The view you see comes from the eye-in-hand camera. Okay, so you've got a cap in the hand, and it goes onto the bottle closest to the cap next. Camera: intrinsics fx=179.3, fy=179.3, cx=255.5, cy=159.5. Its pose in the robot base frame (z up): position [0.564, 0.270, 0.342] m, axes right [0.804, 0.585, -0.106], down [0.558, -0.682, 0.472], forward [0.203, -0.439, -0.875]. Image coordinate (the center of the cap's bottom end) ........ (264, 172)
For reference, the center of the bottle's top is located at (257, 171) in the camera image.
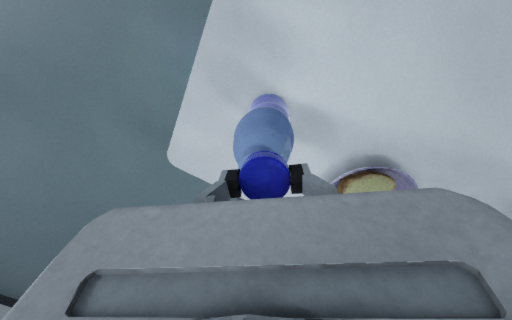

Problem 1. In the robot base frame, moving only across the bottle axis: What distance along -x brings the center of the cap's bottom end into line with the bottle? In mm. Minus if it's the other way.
4.8
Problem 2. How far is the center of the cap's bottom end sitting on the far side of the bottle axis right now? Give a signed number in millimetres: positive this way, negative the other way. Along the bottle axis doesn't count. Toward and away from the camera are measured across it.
-2.1
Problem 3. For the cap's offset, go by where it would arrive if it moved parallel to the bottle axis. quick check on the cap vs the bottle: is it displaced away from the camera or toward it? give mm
toward the camera, 2.1 mm
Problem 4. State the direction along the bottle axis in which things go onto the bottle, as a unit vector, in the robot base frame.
[0.00, 0.00, -1.00]
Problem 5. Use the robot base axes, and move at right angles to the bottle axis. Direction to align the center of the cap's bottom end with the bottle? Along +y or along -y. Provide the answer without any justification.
-y
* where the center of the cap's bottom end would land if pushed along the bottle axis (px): (265, 170)
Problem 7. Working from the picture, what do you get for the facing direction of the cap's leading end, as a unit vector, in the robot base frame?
[0.09, -0.16, -0.98]
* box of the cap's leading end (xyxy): [241, 150, 288, 193]
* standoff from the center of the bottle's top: 4.3 mm
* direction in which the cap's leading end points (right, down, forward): [0.08, -0.30, 0.95]
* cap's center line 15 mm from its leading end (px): (264, 179)
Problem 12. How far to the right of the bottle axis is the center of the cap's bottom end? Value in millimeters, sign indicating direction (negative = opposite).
6.7
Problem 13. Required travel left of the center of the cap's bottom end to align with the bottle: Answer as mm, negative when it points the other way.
6.7
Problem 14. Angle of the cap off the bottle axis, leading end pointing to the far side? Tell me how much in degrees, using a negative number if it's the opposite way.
10.6
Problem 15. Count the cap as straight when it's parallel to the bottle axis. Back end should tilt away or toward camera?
away
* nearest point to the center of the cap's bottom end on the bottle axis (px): (256, 173)
